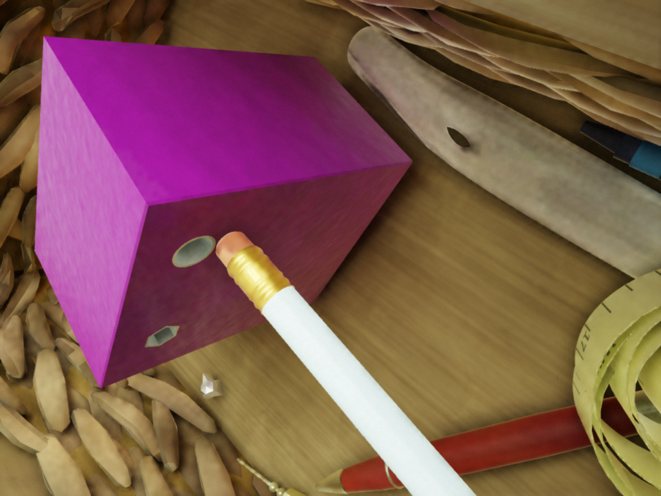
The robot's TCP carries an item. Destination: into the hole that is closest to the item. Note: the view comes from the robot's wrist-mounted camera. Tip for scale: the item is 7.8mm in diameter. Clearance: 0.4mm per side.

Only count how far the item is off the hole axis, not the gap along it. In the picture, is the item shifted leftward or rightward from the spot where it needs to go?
It's shifted rightward.

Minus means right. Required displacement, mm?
6.7 mm

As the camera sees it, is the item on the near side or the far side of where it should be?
the near side

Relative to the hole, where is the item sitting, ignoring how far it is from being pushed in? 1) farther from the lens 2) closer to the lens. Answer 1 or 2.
2

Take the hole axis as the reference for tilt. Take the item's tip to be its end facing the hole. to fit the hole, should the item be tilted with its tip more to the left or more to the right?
right

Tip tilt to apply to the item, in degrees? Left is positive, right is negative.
-6°

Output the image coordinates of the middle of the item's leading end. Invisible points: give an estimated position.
(227, 241)

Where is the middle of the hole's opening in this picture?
(194, 251)

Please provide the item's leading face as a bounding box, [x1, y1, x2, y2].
[213, 228, 241, 253]

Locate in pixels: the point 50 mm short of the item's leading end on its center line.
(408, 453)

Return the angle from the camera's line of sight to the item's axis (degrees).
62°

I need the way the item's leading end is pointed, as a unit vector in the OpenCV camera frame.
[-0.65, -0.68, 0.33]

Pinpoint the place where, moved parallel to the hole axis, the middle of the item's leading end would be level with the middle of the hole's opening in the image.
(212, 218)
